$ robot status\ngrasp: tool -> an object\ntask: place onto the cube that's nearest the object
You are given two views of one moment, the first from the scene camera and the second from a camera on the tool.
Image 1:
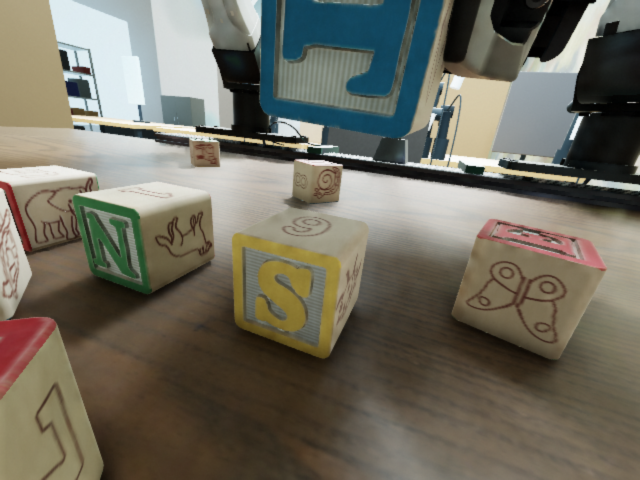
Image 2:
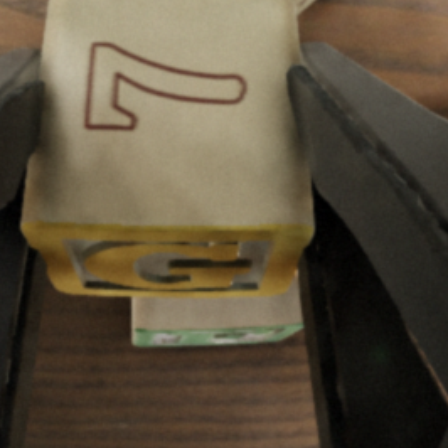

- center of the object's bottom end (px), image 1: (352, 123)
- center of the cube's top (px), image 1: (308, 226)
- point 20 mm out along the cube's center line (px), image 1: (313, 152)
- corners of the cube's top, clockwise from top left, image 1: (231, 231), (287, 206), (369, 222), (339, 258)
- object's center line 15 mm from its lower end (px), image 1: (365, 45)
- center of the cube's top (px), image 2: (221, 246)
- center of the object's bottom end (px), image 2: (173, 196)
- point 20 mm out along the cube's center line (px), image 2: (236, 217)
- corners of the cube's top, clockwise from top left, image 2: (136, 166), (295, 162), (310, 324), (137, 331)
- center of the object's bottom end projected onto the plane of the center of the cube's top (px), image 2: (163, 239)
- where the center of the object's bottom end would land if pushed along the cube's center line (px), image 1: (338, 234)
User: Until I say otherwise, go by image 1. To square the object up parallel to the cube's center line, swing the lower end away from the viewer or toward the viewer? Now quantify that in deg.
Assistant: 6° toward
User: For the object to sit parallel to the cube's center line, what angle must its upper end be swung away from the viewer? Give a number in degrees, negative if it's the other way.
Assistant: +6
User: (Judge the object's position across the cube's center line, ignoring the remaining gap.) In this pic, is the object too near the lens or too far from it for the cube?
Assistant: Too near
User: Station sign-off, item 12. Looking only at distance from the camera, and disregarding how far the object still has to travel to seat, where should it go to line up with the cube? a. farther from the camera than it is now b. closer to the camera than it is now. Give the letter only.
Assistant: a
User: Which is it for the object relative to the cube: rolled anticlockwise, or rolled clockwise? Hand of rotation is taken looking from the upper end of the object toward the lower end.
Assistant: clockwise
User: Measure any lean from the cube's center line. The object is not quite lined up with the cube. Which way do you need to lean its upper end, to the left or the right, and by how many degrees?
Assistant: To the left, 2°
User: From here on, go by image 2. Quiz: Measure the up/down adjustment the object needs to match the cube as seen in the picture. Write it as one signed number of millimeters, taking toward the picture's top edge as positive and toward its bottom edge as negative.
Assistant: -1 mm
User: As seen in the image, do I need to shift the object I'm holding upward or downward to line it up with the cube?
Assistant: downward
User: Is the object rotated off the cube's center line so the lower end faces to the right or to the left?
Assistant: right
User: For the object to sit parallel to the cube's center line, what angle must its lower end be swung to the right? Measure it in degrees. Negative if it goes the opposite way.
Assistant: -4
